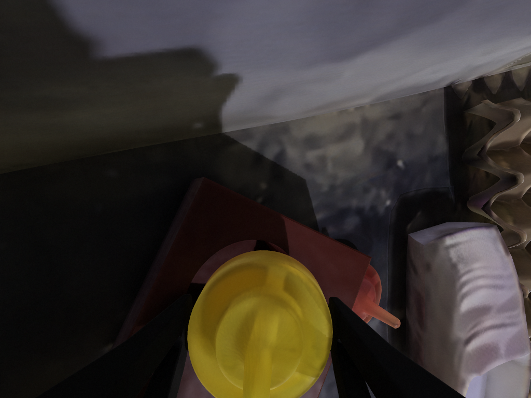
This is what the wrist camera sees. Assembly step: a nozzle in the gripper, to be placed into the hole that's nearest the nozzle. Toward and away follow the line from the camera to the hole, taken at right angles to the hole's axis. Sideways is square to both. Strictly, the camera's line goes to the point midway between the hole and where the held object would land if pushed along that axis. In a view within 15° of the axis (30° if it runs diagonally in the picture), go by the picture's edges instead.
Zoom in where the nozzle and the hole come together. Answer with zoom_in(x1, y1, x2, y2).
zoom_in(130, 148, 380, 398)
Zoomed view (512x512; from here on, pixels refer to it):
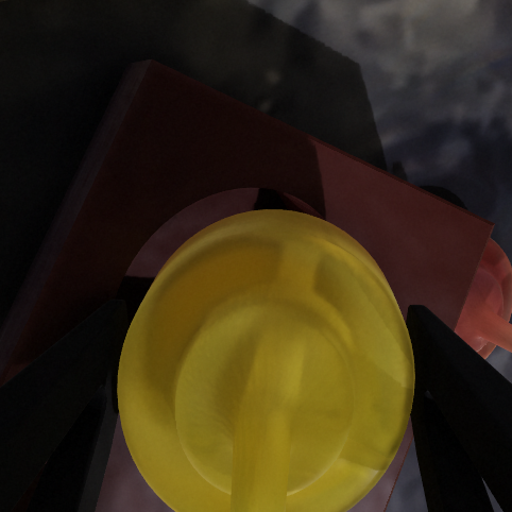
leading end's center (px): (268, 343)
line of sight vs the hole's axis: 30.8°
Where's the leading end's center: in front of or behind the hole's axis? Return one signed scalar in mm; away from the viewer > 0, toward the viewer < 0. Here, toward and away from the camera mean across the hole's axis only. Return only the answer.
1.8
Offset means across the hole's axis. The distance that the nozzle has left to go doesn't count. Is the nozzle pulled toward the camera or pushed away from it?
pushed
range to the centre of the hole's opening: 12.6 cm
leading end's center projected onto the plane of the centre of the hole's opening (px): (249, 318)
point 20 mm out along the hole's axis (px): (271, 363)
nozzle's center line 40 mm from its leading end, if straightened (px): (373, 489)
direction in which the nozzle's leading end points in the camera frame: [0.01, -0.02, 1.00]
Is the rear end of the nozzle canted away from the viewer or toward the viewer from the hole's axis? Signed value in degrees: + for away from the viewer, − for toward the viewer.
-14.2
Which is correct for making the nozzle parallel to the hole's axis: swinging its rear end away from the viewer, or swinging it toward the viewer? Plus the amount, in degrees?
away, 14.2°
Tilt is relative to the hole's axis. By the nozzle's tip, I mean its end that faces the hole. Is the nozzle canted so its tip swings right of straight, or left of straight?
Right
